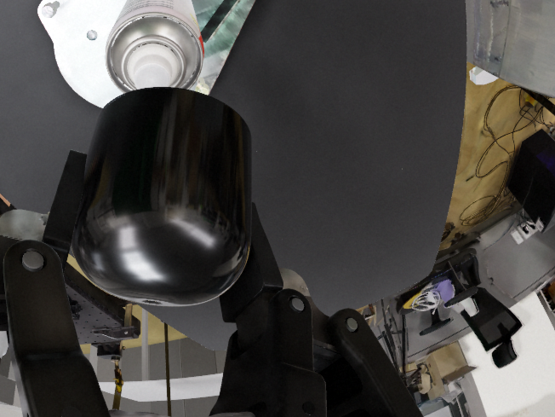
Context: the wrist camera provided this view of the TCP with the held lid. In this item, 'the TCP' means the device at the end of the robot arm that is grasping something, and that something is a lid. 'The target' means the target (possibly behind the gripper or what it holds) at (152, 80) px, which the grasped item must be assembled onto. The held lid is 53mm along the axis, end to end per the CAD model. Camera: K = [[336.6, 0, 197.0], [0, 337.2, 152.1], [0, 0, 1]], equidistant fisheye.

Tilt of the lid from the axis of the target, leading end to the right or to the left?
right

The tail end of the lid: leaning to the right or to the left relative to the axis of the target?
left

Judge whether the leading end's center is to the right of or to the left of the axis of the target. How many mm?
8.6 mm right

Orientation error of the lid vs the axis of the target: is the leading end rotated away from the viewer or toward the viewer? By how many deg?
19° toward

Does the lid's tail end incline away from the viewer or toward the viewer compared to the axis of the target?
away

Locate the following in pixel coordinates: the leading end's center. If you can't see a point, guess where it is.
[172, 141]

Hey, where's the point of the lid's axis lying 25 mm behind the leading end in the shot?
[163, 209]

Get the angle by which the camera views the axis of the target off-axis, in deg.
26

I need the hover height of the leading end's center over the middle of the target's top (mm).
44.6

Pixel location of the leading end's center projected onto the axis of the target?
[147, 140]

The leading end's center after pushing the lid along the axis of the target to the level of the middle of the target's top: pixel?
[171, 82]
